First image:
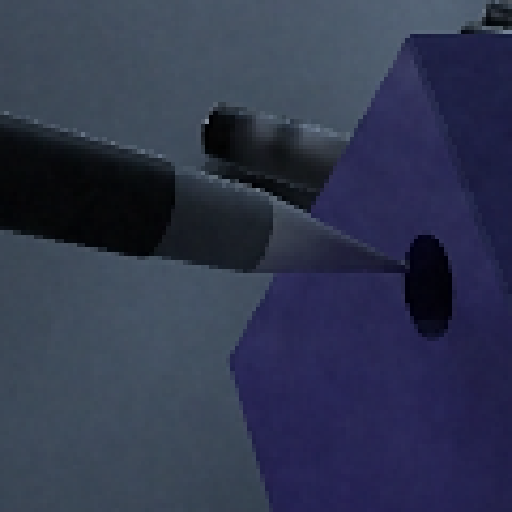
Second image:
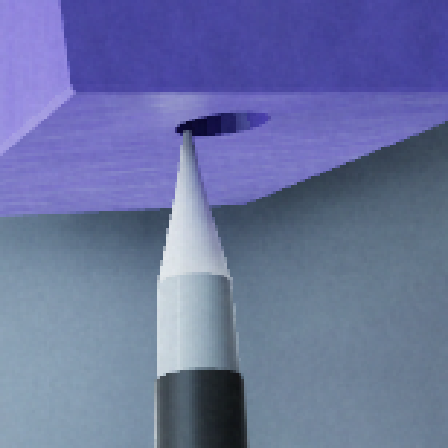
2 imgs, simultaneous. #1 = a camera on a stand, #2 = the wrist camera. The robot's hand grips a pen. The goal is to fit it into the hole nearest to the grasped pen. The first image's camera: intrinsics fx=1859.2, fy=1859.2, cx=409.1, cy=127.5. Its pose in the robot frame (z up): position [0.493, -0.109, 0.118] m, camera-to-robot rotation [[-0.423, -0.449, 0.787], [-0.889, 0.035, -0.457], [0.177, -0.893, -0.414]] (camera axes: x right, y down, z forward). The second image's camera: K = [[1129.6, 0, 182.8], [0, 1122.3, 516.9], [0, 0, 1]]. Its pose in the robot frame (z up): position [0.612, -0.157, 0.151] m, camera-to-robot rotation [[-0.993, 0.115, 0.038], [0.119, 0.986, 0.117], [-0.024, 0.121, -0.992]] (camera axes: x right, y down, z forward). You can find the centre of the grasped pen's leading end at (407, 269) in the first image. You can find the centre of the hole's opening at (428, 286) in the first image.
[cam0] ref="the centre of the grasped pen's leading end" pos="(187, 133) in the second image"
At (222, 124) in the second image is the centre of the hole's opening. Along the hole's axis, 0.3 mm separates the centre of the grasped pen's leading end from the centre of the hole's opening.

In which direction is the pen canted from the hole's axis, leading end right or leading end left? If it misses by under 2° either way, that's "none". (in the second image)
right
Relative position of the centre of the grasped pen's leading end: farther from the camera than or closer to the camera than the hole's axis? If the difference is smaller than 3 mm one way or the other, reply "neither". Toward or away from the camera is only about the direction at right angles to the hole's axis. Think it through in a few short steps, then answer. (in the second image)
The second image: leading end at (187, 133), hole at (222, 124)
The first image: leading end at (407, 269), hole at (428, 286)
Let g be the gap along the axis, d the offset away from the second image's camera, and s the offset to the right in the second image
s ≈ -3.3 mm
In the second image it looks 0.3 mm out along the axis: 0.98 g + 0.21 d = 0.3
In the first image it looks -1.6 mm across the axis (down is positive): 0.85 d + 0.53 s = -1.6
Solving: g = 0.3 mm, d = 0.2 mm
Answer: neither
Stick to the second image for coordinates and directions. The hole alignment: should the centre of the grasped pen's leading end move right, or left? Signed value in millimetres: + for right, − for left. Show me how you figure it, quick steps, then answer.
Leading end at (187, 133), hole at (222, 124)
Gap along the axis ≈ 0.3 mm
Pushed straight in, it lands at (187, 129)
Its miss has a component of 35.3 px left
Scale that way ≈ 10.79 px/mm
Offset = 35.3 / 10.79 = 3.3 mm
Answer: 3.3
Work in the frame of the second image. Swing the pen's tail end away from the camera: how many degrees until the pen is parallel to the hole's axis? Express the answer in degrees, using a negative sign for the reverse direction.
16
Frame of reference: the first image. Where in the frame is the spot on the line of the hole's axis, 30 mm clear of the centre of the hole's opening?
(78, 316)
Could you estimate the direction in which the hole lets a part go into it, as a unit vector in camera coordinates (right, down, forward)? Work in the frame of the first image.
[0.89, -0.04, 0.46]
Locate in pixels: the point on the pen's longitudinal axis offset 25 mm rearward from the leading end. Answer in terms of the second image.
(199, 391)
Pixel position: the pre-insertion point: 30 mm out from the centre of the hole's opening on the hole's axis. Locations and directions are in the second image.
(258, 443)
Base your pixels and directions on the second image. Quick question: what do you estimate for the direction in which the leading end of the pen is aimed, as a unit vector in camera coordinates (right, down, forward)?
[-0.04, -0.99, 0.16]
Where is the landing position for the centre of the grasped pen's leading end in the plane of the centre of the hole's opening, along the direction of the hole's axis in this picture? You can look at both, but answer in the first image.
(411, 269)
